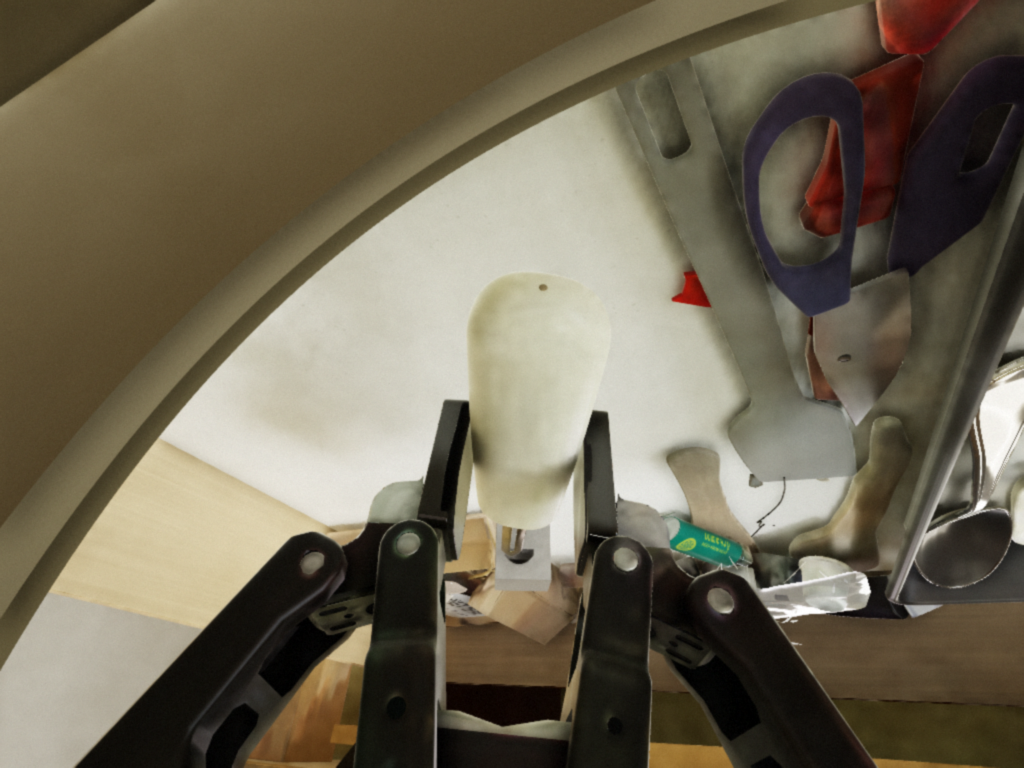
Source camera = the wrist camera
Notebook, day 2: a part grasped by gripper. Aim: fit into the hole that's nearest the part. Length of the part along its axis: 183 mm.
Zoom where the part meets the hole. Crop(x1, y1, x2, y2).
crop(460, 500, 560, 600)
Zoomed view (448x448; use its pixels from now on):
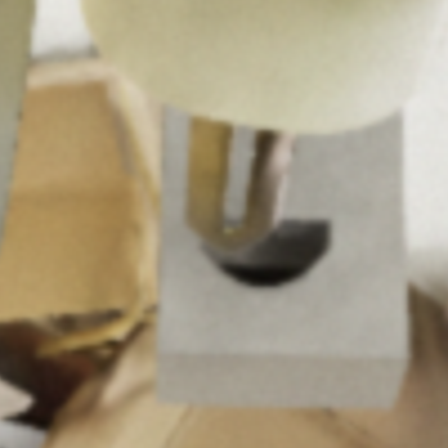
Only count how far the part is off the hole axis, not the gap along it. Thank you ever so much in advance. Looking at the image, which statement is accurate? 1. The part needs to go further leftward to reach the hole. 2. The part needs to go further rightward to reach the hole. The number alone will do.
2
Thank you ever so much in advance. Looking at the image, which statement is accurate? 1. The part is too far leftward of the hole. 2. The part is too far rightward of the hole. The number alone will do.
1
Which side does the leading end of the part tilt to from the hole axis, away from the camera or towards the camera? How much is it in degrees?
away, 1 degree
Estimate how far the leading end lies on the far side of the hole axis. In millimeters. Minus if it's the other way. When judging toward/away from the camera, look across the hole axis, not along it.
-2.9
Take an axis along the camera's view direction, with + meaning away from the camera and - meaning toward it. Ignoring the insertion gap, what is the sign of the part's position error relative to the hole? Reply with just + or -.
-
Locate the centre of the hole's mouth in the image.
(264, 252)
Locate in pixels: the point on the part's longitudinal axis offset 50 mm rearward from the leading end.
(250, 98)
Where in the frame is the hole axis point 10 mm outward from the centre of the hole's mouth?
(268, 225)
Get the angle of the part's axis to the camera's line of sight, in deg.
15 degrees
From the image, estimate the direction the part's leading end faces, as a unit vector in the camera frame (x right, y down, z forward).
[-0.04, 0.55, 0.84]
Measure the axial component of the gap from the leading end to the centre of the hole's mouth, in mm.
9.3 mm
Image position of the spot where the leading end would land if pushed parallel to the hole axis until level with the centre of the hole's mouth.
(227, 274)
